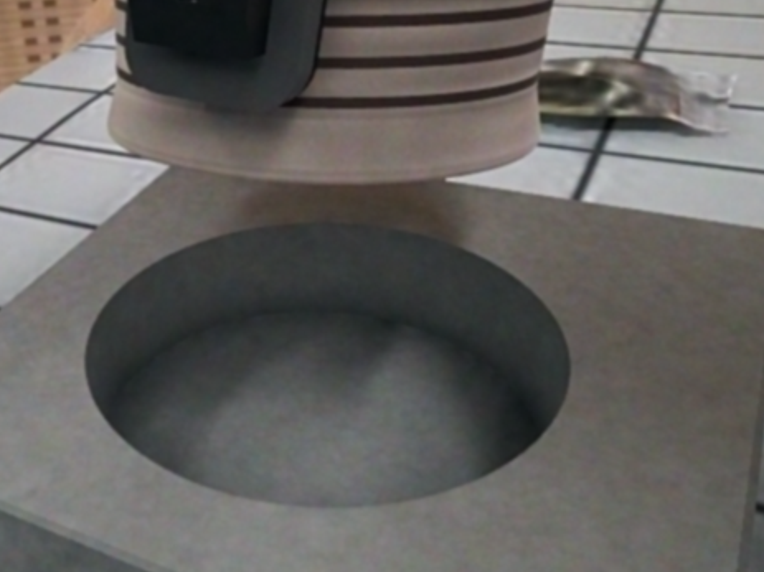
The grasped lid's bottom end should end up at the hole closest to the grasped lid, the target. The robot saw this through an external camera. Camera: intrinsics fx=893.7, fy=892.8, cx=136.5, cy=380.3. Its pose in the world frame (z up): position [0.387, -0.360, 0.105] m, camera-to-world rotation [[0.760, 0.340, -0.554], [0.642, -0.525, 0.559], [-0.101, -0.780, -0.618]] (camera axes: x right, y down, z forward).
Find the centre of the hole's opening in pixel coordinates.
(315, 336)

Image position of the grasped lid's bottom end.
(314, 127)

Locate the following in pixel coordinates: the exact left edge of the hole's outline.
(89, 333)

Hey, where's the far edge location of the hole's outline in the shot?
(318, 222)

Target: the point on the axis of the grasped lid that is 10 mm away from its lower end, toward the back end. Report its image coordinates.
(320, 60)

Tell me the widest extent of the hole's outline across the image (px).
485 px

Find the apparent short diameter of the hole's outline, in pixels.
284 px

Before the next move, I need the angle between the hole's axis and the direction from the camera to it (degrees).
54°

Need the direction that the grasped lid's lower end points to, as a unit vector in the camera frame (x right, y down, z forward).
[0.02, 0.88, 0.47]

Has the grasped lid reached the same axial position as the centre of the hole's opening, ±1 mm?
no

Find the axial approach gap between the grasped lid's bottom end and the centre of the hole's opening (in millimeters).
18 mm

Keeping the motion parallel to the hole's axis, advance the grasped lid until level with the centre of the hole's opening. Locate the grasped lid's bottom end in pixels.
(312, 229)

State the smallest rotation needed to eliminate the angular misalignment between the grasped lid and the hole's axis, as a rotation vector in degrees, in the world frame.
[11, 3, 0]

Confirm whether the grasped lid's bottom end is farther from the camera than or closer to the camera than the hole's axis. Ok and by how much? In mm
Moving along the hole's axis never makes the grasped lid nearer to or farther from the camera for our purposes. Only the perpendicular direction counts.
farther, 31 mm

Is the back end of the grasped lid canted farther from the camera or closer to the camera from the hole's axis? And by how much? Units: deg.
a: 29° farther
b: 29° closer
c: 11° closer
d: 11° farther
d

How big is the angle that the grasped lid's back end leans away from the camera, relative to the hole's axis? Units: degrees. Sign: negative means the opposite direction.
11

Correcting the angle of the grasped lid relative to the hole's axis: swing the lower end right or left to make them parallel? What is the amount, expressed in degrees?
right, 3°

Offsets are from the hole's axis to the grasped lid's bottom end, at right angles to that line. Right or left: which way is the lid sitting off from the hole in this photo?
left

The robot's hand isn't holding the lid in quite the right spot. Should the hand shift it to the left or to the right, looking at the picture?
It should shift it to the right.

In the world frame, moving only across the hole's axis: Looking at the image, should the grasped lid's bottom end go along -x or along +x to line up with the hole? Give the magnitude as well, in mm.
+x, 16 mm

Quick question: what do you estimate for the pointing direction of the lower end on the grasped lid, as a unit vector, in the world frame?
[0.05, -0.19, -0.98]

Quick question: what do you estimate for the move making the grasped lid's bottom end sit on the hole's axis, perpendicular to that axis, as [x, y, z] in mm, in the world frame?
[16.4, -25.9, 0.0]
